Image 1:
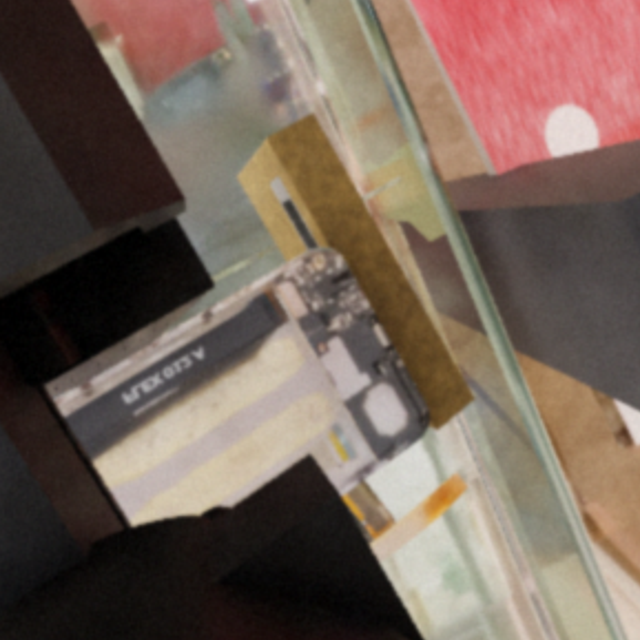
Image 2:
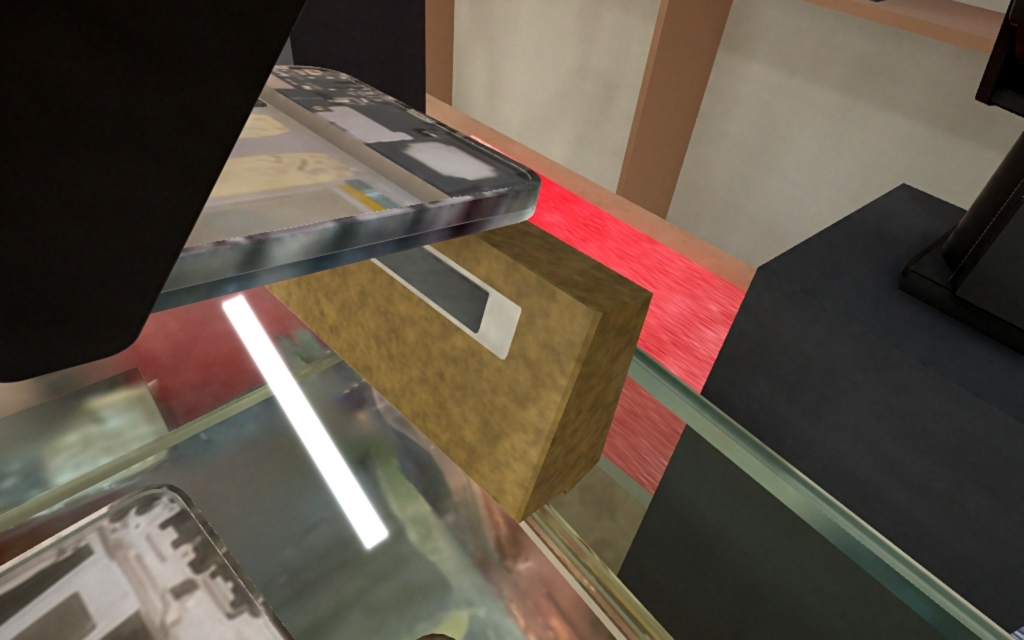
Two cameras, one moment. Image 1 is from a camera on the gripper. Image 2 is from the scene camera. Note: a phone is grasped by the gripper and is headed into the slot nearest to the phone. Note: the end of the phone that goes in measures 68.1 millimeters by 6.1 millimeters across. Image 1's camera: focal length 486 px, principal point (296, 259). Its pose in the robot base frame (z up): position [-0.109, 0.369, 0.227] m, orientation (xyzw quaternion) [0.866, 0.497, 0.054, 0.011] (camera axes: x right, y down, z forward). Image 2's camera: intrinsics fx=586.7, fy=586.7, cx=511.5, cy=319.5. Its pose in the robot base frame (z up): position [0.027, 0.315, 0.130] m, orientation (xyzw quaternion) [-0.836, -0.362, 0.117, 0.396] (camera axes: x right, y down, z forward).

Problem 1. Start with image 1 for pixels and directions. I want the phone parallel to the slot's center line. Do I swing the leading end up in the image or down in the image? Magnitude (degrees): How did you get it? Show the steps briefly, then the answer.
Leading end at (383, 332)
50 mm back along its center line: (245, 424)
If it were straight, that would be at (249, 430)
The difference has a component of 5.9 px up in the image
At about 3.56 px/mm, that's 5.9 / 3.56 = 1.7 mm
Its back end leans asin(1.7 / 50) = 2° that way, so its leading end points down in the image
Final answer: 2 degrees up
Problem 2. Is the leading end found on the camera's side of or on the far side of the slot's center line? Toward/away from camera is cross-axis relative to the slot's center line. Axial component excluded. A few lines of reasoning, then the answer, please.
Image 1: leading end at (383, 332), slot at (334, 285)
Image 2: leading end at (429, 131), slot at (379, 239)
Let g be the gap along the axis, d the offset away from image 1's camera, and s the offset downward in image 1
s ≈ 22.5 mm
In image 1 it looks -4.4 mm out along the axis: 0.95 g + 0.33 d - 0.02 s = -4.4
In image 2 it looks -19.5 mm across the axis (down is positive): 0.96 d + 0.28 s = -19.5
Solving: g = 5.2 mm, d = -26.9 mm
Final answer: Camera's side
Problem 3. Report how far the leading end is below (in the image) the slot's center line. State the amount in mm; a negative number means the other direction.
+22.5
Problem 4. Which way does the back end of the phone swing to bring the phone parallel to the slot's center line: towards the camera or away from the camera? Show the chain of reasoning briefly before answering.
If it were straight, the phone would be seen about 70° from end-on
It's seen about 74° from end-on
Its back end leans 74 - 70 = 4° away from the camera, so its leading end points towards the camera
Final answer: Towards
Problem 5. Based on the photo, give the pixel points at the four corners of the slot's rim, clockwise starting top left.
(281, 203), (289, 198), (388, 368), (375, 364)
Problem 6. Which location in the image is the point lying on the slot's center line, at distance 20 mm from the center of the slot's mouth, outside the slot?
(291, 314)
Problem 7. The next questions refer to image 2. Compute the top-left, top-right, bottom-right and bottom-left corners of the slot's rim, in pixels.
(300, 162), (489, 292), (477, 335), (297, 199)
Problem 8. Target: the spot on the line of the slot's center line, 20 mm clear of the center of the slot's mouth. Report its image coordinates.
(304, 250)
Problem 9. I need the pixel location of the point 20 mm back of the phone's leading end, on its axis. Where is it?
(340, 138)
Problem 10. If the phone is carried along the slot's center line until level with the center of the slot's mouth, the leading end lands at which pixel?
(448, 131)
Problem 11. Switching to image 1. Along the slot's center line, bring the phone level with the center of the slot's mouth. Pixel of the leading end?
(395, 323)
